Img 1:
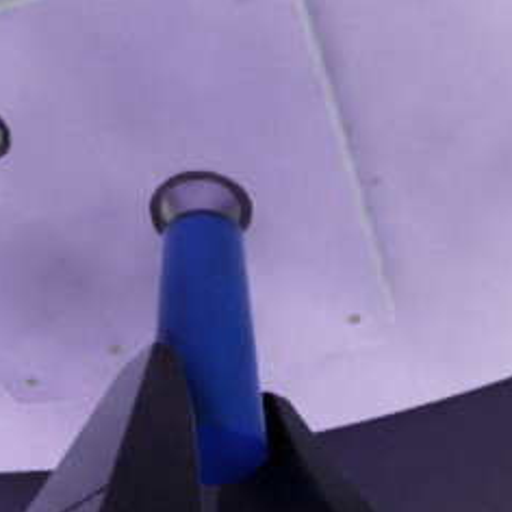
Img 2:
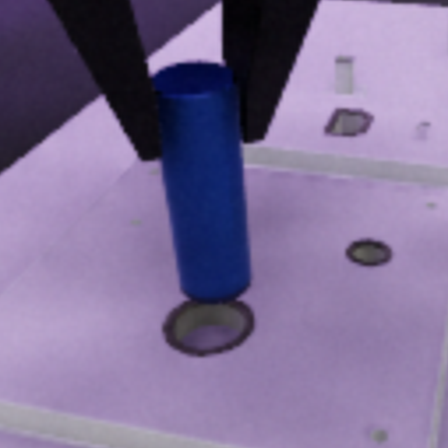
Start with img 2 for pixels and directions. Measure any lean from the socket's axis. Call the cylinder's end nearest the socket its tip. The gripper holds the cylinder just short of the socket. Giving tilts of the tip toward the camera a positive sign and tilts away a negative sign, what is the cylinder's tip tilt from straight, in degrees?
-3°

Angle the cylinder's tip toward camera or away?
toward

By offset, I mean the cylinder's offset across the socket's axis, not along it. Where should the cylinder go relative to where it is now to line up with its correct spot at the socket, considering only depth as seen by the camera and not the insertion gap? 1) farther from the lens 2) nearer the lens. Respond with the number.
1

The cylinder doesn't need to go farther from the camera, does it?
Yes, it does.

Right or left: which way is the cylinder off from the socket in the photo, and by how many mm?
Right, 3 mm

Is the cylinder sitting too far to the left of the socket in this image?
No
